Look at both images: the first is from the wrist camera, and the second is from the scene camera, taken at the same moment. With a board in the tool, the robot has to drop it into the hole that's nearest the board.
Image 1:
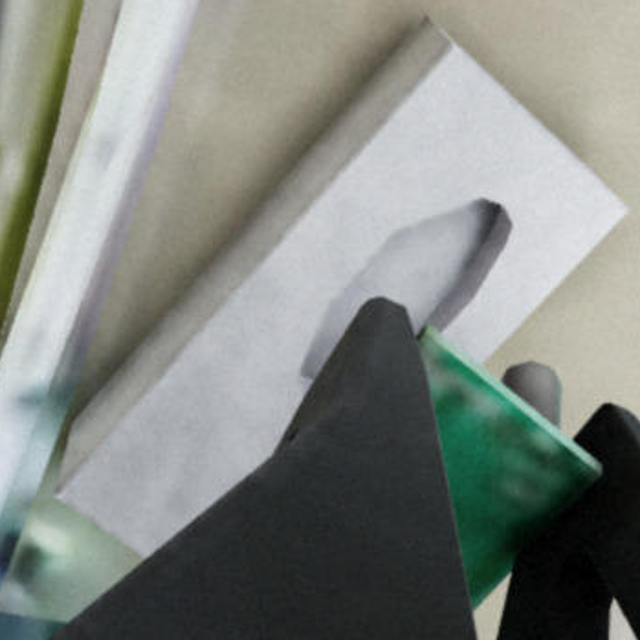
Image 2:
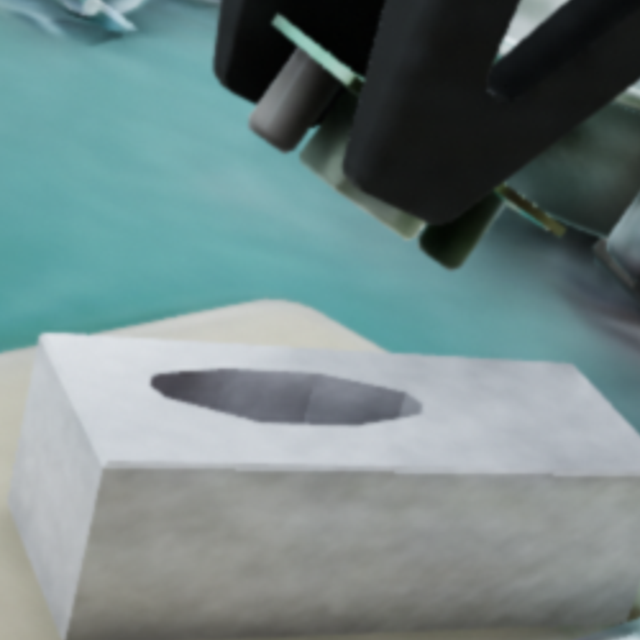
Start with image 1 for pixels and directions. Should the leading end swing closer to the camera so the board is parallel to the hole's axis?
No

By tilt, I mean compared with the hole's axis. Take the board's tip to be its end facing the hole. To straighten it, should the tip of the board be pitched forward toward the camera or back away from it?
The tip should be pitched back away from the camera.

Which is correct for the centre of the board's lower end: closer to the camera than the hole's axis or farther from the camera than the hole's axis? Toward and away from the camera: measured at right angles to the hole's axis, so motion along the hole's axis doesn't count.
Farther

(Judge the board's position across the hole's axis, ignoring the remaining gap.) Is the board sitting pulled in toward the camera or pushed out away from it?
Pushed out away from the camera, 5.7 mm.

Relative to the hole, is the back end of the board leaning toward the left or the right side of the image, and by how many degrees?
Toward the left side, 17.2 degrees

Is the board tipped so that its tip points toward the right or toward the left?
Its tip points toward the right.
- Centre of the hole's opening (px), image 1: [399, 302]
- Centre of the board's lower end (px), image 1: [433, 425]
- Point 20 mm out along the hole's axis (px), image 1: [422, 369]
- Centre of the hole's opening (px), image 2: [293, 397]
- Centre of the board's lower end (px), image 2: [354, 206]
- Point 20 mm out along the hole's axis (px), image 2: [336, 230]
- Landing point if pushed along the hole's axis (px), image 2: [308, 378]
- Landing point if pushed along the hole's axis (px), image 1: [408, 349]

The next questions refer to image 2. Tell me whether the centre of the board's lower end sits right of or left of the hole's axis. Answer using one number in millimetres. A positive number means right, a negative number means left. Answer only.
1.1
